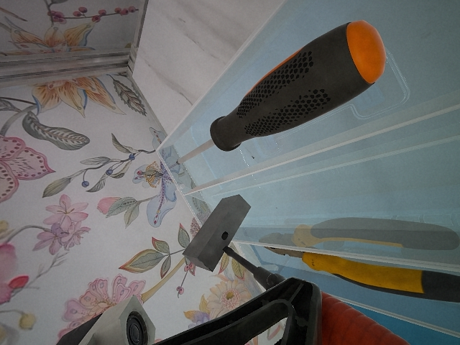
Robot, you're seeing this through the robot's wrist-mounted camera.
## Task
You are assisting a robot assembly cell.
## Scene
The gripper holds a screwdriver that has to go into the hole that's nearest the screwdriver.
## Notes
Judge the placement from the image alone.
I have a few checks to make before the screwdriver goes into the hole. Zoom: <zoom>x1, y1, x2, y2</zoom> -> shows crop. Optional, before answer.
<zoom>160, 210, 260, 310</zoom>
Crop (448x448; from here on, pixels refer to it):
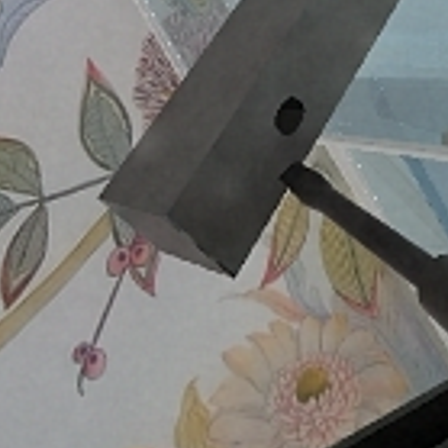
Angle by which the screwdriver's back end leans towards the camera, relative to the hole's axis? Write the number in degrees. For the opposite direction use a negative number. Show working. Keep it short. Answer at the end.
Leading end at [287, 170]
30 mm back along its center line: [368, 230]
If it were straight, that would be at [391, 185]
The difference has a component of 16.7 px nearer to the camera
At about 5.34 px/mm, that's 16.7 / 5.34 = 3.1 mm
Its back end leans asin(3.1 / 30) = 6° that way, so its leading end points further from the camera
So: 6
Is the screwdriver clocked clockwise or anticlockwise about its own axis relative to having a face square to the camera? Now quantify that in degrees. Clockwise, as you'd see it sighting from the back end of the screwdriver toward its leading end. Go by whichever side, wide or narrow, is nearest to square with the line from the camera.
Unclear from this view: probably between 30° clockwise and 1° clockwise. I'd look again from closer, or from another side.
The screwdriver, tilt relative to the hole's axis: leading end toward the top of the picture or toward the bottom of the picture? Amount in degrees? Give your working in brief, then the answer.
Leading end at [287, 170]
30 mm back along its center line: [368, 230]
If it were straight, that would be at [391, 185]
The difference has a component of 46.7 px toward the bottom of the picture
At about 7.32 px/mm, that's 46.7 / 7.32 = 6.4 mm
Its back end leans asin(6.4 / 30) = 12° that way, so its leading end points toward the top of the picture
So: 12° up
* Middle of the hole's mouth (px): [289, 116]
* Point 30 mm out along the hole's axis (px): [391, 120]
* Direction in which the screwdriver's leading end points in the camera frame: [-0.43, 0.06, 0.90]
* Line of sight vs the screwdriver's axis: 29°
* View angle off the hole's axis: 32°
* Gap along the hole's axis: 2.1 mm
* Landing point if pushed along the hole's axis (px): [280, 169]
